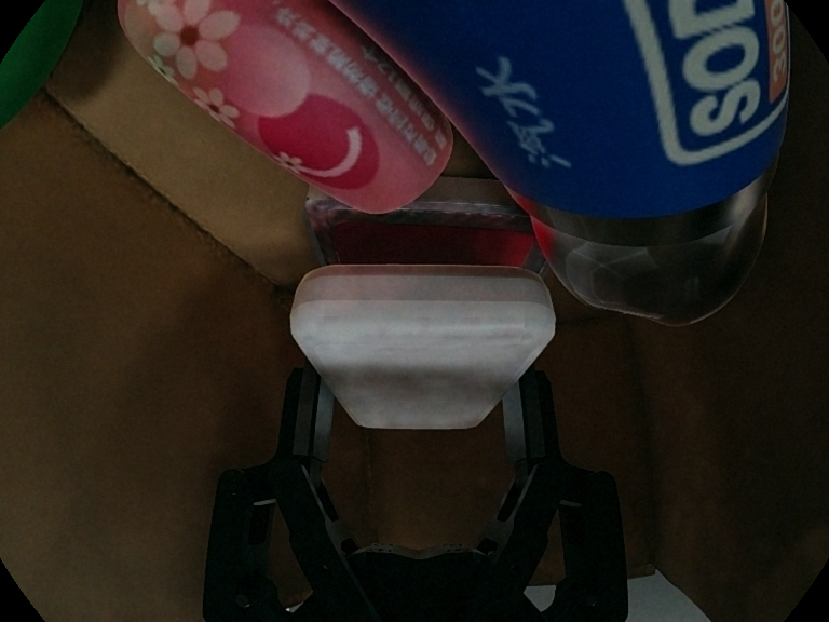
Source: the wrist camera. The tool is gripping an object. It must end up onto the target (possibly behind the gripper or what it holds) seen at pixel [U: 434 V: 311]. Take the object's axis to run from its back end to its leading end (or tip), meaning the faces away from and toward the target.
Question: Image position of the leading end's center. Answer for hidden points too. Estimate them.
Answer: (418, 349)

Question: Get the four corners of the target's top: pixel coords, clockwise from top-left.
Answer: (298, 209), (586, 219), (494, 358), (358, 356)

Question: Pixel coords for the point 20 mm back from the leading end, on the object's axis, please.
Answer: (418, 400)

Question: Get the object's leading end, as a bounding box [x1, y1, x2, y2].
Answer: [305, 259, 541, 390]

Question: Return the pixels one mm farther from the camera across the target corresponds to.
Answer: 1.0

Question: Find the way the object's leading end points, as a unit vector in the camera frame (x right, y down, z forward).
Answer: [0.01, -0.85, 0.52]

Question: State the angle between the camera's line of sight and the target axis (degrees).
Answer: 64°

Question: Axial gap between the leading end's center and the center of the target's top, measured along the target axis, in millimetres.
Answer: 21.8 mm

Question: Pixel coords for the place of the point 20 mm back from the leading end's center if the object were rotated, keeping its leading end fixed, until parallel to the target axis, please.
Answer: (418, 401)

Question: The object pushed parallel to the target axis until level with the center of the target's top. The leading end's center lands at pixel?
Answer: (419, 298)

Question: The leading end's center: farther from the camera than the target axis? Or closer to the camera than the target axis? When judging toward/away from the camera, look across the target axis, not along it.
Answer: closer

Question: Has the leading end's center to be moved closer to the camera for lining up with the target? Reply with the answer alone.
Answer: no

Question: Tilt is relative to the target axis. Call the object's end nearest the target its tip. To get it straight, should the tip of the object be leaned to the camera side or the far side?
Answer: Lean it 5° to the camera side.

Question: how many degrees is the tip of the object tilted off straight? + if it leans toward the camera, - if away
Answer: -5°
